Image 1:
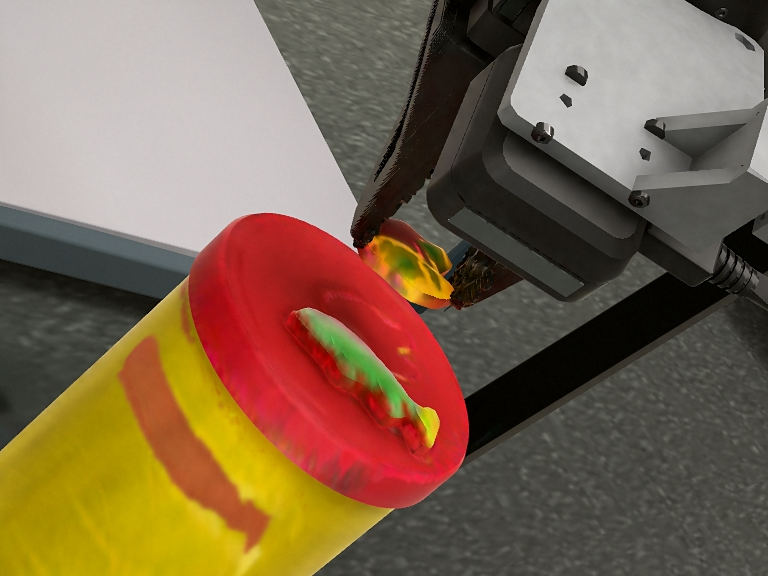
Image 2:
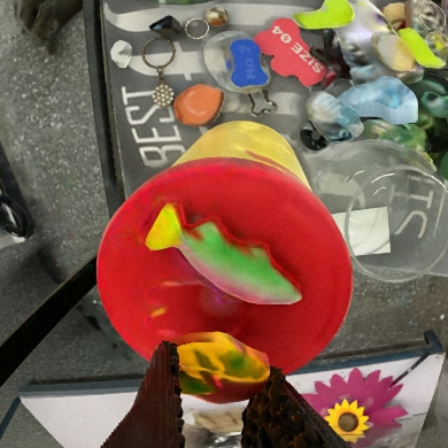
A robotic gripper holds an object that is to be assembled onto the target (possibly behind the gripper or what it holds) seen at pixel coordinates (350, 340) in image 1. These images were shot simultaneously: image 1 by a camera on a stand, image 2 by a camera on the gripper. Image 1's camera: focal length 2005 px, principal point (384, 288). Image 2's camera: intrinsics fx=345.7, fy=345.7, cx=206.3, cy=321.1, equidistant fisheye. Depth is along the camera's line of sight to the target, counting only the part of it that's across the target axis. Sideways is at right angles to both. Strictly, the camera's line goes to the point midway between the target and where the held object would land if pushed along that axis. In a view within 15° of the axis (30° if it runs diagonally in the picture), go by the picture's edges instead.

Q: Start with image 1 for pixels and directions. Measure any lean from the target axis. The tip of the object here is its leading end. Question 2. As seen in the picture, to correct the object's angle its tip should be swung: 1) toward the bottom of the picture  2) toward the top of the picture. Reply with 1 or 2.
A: 2
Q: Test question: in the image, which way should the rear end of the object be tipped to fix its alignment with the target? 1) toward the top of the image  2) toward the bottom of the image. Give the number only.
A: 2
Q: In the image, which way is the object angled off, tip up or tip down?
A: Tip down
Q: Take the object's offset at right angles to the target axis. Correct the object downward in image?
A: Yes
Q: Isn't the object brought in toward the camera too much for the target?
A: No
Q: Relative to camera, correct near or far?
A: Near
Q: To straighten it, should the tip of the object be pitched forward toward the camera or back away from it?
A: The tip should be pitched forward toward the camera.
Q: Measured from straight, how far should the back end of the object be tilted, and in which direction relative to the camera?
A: 3°, away from the camera
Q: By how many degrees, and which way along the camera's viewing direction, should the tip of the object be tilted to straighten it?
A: 3° toward the camera
